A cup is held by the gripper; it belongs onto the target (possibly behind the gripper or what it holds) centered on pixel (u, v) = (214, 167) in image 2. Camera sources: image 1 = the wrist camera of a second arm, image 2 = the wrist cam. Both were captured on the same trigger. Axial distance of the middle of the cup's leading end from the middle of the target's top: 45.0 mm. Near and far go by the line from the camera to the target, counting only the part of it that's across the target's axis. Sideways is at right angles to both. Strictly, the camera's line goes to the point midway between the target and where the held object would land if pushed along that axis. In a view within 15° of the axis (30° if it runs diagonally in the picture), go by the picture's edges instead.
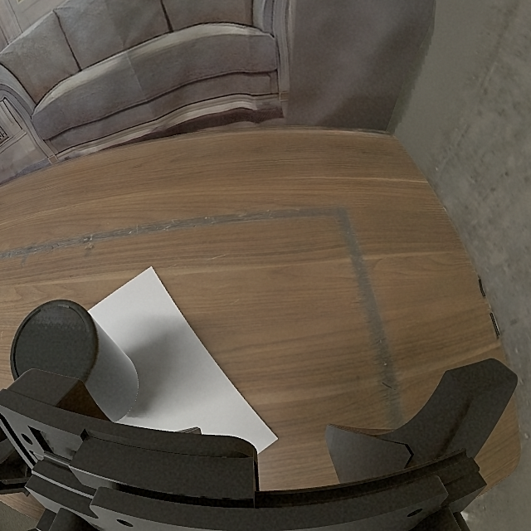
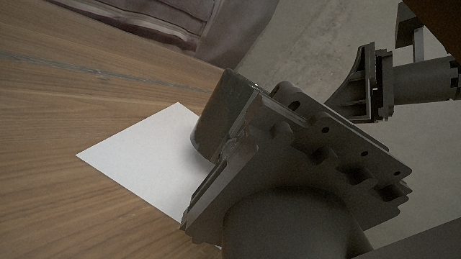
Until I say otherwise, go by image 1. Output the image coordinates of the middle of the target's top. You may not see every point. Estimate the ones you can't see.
(133, 393)
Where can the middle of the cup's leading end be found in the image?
(100, 384)
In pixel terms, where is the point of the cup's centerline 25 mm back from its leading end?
(90, 377)
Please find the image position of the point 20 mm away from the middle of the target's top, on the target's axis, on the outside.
(126, 392)
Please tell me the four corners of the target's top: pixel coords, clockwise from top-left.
(42, 345), (151, 266), (278, 438), (135, 525)
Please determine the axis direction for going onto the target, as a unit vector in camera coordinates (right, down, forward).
[-0.01, 0.50, 0.86]
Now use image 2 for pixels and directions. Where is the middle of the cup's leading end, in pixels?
(218, 148)
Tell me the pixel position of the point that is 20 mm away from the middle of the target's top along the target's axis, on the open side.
(220, 159)
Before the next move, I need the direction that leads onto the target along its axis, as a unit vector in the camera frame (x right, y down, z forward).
[-0.53, 0.71, 0.46]
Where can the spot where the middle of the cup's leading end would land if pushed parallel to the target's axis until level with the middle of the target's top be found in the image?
(204, 166)
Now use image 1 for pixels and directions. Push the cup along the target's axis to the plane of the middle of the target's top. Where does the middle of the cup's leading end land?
(120, 388)
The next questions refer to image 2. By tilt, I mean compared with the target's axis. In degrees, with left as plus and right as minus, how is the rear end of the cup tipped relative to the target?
+5°
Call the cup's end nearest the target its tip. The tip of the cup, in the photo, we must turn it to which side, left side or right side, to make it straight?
left
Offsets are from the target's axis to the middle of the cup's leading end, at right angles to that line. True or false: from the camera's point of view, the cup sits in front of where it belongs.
True
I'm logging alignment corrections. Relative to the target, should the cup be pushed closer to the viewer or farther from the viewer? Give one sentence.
It should be pushed farther from the viewer.
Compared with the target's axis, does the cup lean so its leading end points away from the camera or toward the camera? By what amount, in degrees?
toward, 9°
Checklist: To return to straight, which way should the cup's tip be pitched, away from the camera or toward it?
The tip should be pitched 9° away from the camera.
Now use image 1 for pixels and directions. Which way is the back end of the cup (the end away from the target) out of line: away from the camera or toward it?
Toward it
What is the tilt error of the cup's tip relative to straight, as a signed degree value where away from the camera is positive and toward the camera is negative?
+5°
